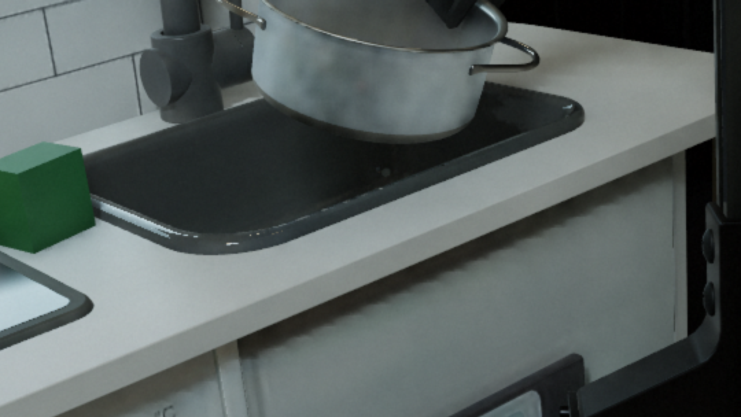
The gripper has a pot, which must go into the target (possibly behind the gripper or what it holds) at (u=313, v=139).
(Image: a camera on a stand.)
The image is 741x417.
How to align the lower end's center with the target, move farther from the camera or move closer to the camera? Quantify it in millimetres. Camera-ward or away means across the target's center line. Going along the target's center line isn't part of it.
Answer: Unclear from this view: somewhere between 5.0 mm farther and 16.0 mm farther. I'd look again from closer, or from another side.

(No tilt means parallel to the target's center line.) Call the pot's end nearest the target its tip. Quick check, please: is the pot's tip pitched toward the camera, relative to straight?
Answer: No

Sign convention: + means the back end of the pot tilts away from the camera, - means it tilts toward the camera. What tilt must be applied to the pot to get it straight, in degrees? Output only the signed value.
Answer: +7.0

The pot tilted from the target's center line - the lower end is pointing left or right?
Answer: left

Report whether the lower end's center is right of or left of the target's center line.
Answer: right
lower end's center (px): [361, 102]
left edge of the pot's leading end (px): [261, 88]
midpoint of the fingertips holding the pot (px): [451, 12]
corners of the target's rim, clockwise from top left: [37, 171], [377, 63], [592, 106], [223, 246]
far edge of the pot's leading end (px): [358, 66]
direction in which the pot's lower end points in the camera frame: [-0.16, 0.85, 0.50]
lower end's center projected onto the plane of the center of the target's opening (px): [365, 141]
